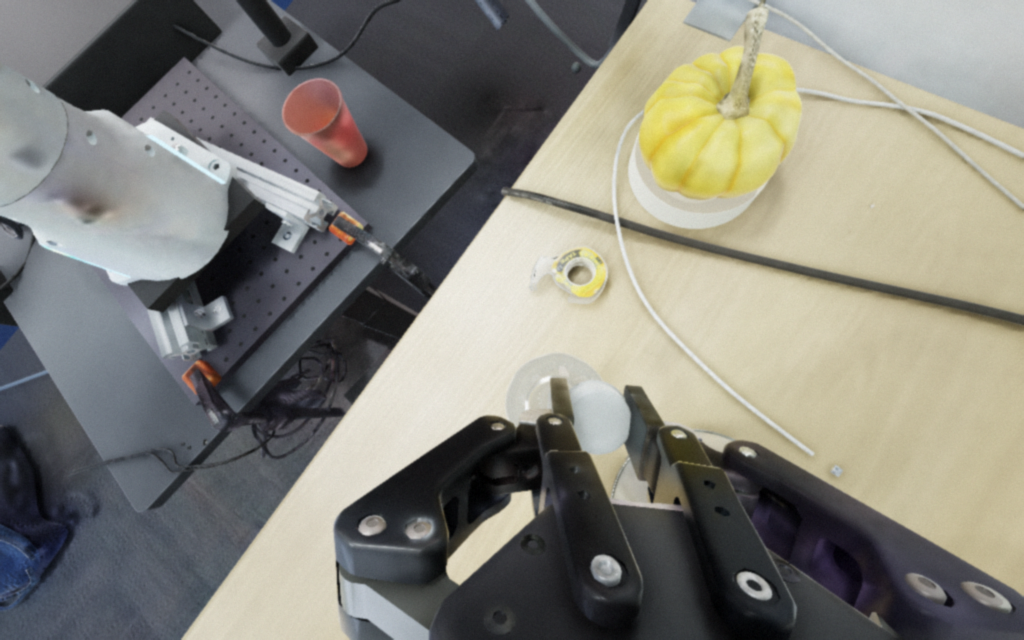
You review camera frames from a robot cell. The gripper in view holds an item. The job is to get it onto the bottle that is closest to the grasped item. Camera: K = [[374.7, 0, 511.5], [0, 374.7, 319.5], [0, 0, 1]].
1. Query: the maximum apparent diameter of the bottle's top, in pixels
52 px

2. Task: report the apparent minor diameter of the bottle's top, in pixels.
50 px

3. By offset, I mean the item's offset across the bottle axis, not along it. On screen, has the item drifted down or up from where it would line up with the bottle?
Down

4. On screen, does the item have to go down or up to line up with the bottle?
Up

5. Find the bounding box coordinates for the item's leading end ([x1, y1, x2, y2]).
[559, 379, 628, 446]

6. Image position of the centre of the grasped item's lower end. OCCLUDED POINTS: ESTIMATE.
(593, 413)

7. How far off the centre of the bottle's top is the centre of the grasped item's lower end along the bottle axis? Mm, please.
Unclear from nearly end-on: probably 8 to 29 mm. A look from the side would settle it.

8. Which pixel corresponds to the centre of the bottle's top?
(554, 406)

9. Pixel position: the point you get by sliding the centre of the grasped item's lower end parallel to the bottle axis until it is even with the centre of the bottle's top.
(590, 411)

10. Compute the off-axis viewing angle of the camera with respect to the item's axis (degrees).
19°

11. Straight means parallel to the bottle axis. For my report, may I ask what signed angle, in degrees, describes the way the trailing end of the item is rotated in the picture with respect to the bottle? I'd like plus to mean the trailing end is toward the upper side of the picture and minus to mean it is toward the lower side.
-14°

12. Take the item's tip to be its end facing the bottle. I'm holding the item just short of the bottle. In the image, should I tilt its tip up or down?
Down
